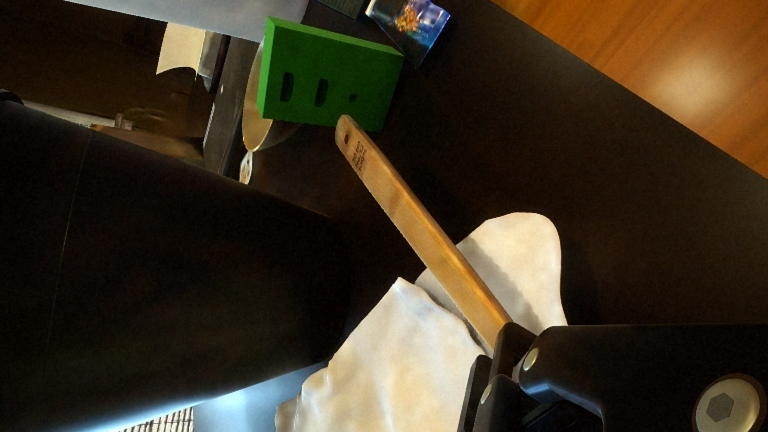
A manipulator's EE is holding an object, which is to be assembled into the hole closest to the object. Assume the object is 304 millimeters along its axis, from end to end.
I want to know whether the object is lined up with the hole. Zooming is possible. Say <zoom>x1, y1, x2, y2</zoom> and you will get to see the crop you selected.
<zoom>230, 40, 410, 220</zoom>
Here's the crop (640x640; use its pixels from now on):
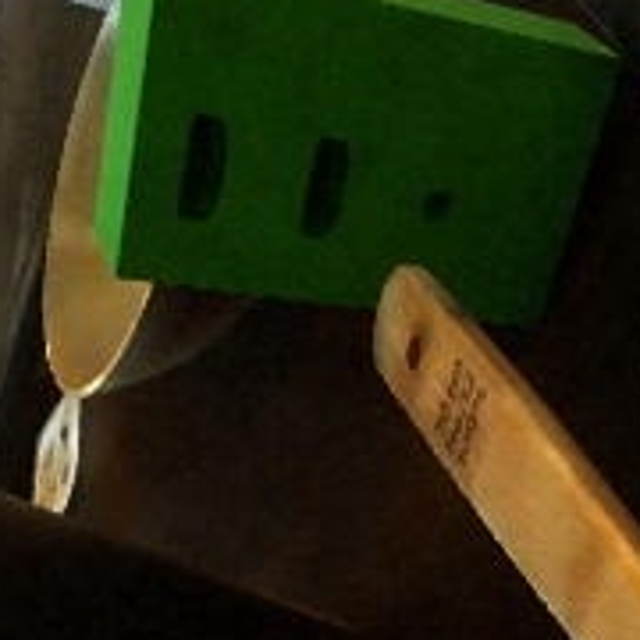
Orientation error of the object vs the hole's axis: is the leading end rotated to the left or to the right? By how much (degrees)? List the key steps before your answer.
Leading end at (394, 309)
50 mm back along its center line: (492, 436)
If it were straight, that would be at (490, 442)
The difference has a component of 2.3 px to the right
At about 5.74 px/mm, that's 2.3 / 5.74 = 0.4 mm
Its tail end leans asin(0.4 / 50) = 0° that way
Answer: 0 degrees
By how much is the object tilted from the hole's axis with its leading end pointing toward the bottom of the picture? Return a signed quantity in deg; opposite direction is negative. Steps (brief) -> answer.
Leading end at (394, 309)
50 mm back along its center line: (492, 436)
If it were straight, that would be at (490, 442)
The difference has a component of 4.5 px toward the top of the picture
At about 5.07 px/mm, that's 4.5 / 5.07 = 0.9 mm
Its tail end leans asin(0.9 / 50) = 1° that way, so its leading end points toward the bottom of the picture
Answer: 1
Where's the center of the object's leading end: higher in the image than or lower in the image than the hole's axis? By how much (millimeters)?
5.0 mm higher
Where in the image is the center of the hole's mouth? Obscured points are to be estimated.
(326, 189)
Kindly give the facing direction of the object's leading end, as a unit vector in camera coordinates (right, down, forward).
[-0.41, -0.59, 0.70]
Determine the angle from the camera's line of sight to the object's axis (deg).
31
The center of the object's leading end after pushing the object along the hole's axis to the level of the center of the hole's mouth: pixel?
(295, 173)
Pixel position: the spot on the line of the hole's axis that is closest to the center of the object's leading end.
(428, 325)
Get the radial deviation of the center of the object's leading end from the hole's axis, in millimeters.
8.4
